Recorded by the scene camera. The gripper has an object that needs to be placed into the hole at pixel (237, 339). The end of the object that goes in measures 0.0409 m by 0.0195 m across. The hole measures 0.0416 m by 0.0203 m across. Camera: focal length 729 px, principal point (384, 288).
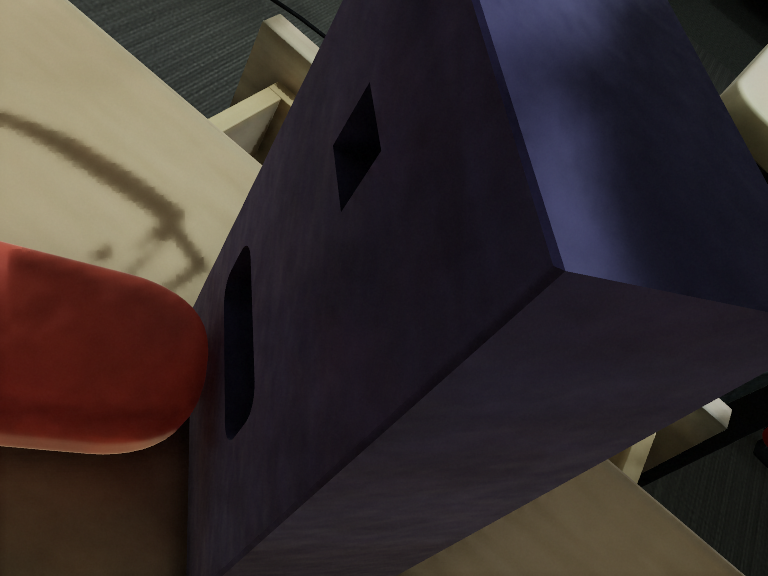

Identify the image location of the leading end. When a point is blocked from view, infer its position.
(199, 376)
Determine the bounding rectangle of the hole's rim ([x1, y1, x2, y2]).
[223, 245, 254, 438]
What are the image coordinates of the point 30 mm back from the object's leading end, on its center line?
(63, 352)
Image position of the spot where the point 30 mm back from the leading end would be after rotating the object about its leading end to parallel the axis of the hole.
(61, 363)
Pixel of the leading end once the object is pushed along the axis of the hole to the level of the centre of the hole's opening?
(210, 377)
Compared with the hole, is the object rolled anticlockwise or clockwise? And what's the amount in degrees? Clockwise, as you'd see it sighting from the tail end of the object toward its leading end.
Clockwise, 7°
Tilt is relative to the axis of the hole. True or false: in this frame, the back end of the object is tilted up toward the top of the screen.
True
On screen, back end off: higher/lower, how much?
Higher, 5°
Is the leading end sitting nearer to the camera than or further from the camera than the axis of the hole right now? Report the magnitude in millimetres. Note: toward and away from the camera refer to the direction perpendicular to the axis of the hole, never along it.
Further, 19.7 mm
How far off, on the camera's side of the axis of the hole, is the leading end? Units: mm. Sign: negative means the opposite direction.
-19.7
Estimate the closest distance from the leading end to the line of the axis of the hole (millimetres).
21.7 mm
